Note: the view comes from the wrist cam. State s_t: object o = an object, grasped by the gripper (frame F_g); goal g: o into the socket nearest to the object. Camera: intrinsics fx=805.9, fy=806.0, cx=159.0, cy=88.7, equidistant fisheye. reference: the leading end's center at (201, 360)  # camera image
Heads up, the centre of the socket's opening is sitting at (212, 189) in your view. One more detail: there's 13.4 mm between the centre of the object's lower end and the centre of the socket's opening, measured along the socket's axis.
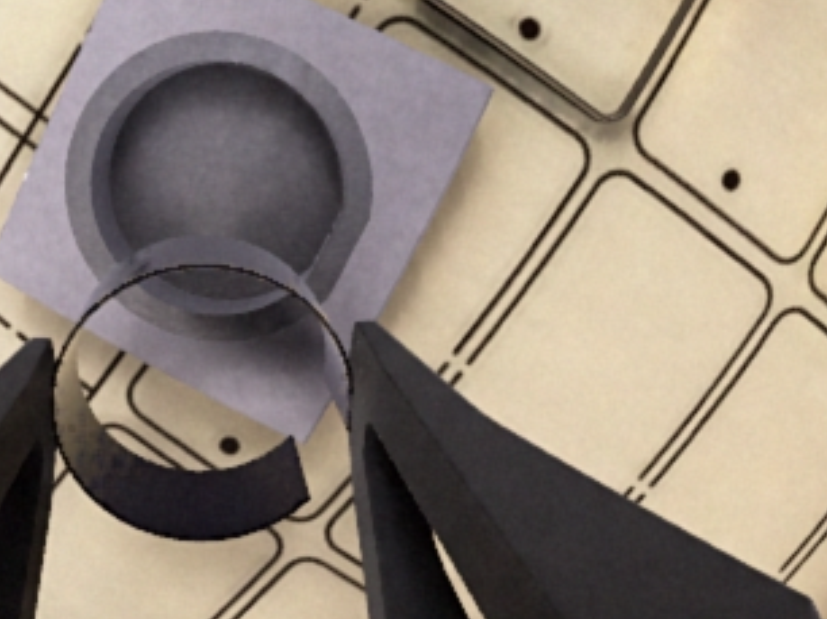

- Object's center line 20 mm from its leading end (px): (202, 404)
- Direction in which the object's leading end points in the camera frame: [0.05, 0.01, 1.00]
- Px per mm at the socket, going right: 5.5
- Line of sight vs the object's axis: 19 deg
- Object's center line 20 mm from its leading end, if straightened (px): (172, 403)
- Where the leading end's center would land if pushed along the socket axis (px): (216, 337)

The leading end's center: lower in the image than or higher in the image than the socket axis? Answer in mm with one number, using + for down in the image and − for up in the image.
27.6

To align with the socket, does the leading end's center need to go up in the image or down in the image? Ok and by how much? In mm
Up, 27.6 mm

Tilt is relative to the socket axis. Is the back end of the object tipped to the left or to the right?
right

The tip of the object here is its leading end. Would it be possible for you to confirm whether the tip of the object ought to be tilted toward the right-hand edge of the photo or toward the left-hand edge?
It ought to be tilted toward the right-hand edge.
